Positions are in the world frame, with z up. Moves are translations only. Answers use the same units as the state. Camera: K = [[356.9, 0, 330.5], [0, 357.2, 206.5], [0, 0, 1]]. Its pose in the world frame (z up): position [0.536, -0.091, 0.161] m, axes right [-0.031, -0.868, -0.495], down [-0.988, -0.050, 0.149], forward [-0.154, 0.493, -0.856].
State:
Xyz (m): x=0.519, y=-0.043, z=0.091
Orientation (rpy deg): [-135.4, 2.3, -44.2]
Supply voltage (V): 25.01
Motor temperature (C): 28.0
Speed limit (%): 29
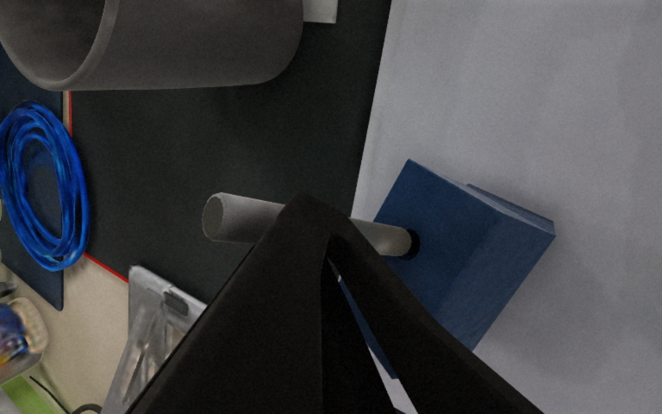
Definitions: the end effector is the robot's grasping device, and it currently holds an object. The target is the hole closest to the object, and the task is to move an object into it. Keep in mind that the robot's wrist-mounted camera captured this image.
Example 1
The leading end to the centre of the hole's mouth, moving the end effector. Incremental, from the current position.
x=-0.001, y=-0.002, z=0.000
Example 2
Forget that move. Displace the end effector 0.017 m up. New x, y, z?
x=0.519, y=-0.043, z=0.108
